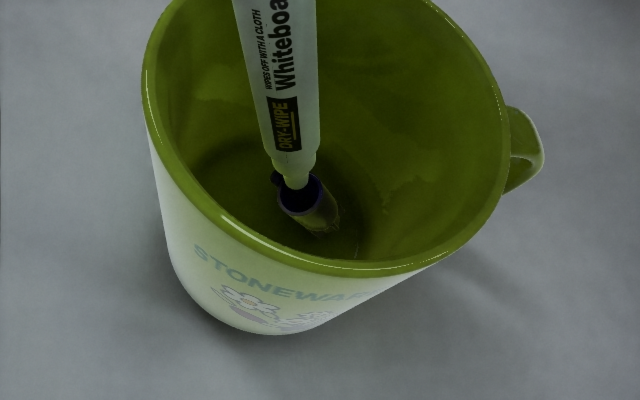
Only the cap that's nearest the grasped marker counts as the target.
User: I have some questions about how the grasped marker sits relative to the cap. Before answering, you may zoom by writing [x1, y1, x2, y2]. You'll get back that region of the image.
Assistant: [230, 150, 350, 270]
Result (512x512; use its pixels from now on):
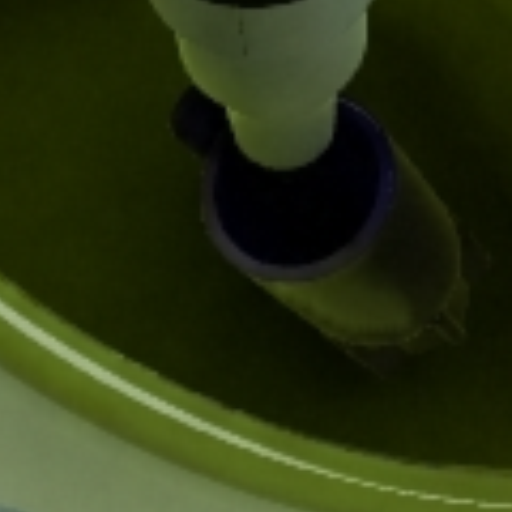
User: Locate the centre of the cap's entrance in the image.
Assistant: (295,182)
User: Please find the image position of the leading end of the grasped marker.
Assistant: (290,174)
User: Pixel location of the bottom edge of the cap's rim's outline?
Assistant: (294,267)
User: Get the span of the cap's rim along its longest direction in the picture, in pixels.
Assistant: 174
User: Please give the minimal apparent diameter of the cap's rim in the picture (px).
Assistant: 156
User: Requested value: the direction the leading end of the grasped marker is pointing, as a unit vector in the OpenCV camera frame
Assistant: [0.02, 0.46, 0.89]
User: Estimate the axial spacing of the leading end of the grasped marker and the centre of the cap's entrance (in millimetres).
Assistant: 2
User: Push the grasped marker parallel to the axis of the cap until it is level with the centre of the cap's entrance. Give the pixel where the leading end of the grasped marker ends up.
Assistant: (298,182)
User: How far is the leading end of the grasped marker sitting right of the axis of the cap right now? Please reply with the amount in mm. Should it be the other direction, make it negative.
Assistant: 0
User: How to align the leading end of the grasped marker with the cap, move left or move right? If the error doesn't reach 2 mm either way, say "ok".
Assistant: ok
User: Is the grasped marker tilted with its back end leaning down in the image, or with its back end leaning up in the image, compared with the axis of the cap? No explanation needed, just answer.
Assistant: Up
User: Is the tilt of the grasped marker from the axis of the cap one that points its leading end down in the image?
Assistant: Yes
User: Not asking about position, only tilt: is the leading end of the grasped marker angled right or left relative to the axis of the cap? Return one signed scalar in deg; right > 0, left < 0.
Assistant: -14
